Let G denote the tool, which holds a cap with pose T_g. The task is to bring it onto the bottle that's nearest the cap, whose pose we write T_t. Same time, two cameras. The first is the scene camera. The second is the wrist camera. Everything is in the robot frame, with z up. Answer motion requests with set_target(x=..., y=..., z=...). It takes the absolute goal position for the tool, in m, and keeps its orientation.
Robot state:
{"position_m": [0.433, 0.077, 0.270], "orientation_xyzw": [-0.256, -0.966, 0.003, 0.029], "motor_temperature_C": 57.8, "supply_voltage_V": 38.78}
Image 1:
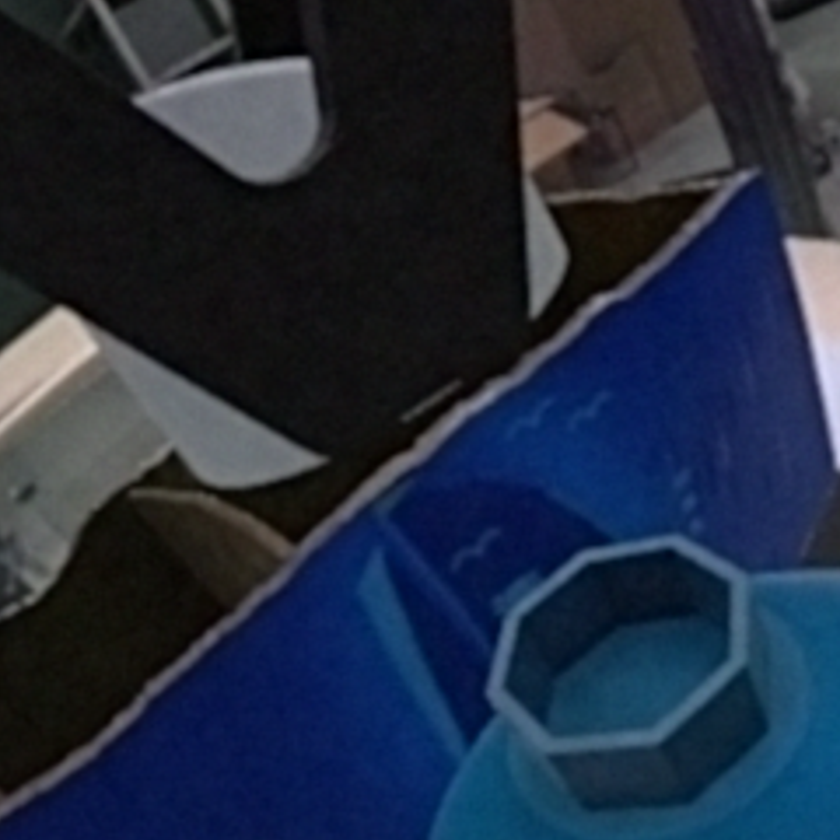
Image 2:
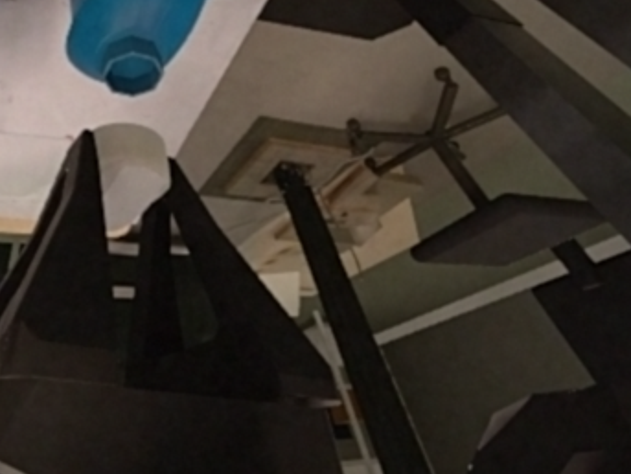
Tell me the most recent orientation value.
[-0.256, -0.966, 0.003, 0.029]
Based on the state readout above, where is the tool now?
[0.433, 0.077, 0.270]
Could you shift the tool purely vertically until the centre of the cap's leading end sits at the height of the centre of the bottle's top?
set_target(x=0.433, y=0.077, z=0.235)
